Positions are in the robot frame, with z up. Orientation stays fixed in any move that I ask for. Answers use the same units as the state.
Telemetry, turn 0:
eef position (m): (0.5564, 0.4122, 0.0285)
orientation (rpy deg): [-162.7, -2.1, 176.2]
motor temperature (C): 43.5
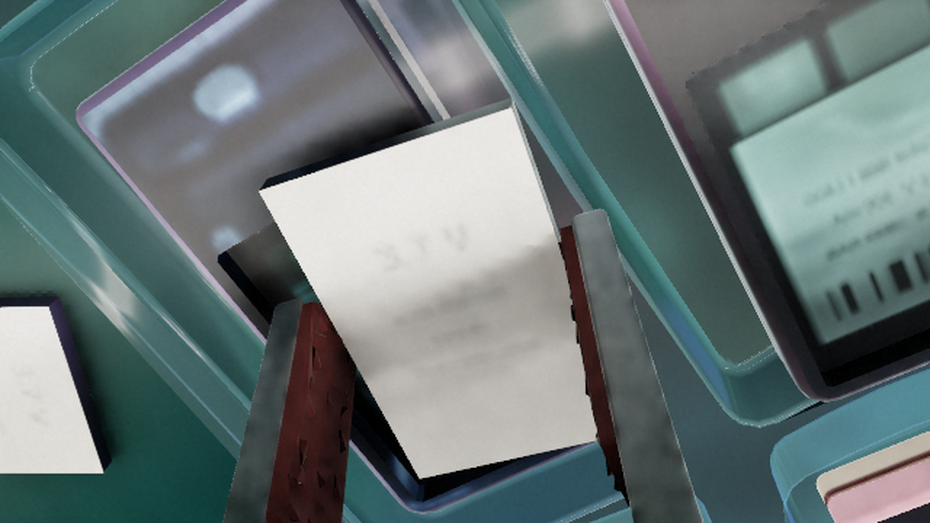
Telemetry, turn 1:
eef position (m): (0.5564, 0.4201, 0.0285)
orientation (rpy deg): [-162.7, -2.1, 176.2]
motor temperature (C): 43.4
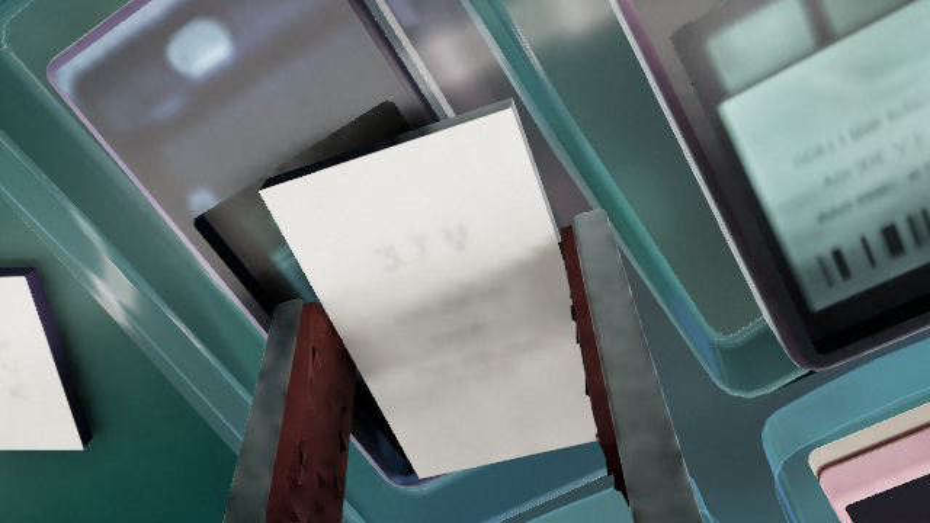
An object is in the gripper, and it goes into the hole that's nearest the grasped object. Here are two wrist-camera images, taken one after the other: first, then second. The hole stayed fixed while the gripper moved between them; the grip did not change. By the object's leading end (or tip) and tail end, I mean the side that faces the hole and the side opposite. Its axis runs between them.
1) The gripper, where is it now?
(0.5564, 0.4201, 0.0285)

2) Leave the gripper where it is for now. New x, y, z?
(0.5564, 0.4201, 0.0285)
